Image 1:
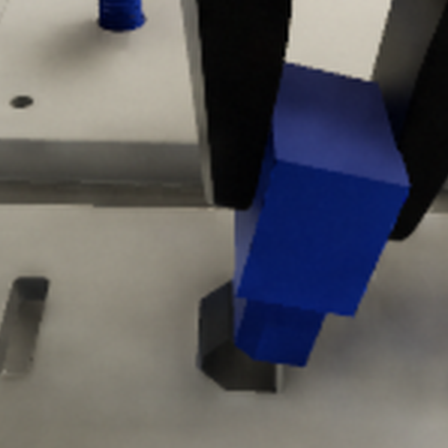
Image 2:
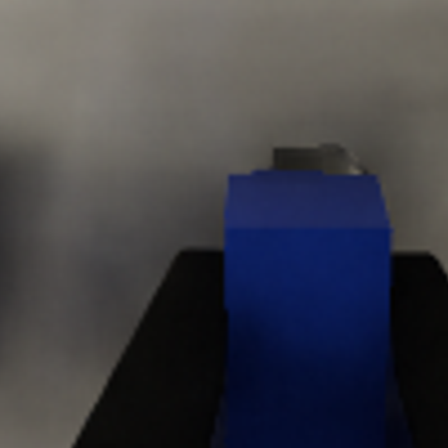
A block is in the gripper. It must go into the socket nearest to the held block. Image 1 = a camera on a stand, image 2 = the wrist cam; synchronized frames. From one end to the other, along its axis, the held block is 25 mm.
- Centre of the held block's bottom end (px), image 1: (266, 314)
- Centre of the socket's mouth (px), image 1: (241, 332)
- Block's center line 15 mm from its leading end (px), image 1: (302, 207)
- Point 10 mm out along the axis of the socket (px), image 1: (243, 269)
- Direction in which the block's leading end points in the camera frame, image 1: [-0.23, 0.68, 0.70]
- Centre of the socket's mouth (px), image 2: (323, 247)
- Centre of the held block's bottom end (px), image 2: (298, 259)
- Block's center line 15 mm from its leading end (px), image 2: (303, 314)
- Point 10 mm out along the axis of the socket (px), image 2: (352, 271)
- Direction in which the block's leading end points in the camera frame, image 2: [-0.09, -0.33, 0.94]
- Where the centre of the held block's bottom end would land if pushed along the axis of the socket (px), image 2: (291, 252)
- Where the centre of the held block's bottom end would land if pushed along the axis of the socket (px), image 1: (265, 330)

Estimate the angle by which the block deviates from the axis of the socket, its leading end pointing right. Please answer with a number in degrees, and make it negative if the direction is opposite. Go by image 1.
-12

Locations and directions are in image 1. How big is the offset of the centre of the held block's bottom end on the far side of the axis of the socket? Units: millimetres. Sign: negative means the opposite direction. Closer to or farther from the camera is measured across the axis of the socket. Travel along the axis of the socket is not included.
+0.6

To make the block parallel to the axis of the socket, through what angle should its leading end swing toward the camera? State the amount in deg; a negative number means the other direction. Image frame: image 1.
-5

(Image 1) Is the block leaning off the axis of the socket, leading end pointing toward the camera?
Yes
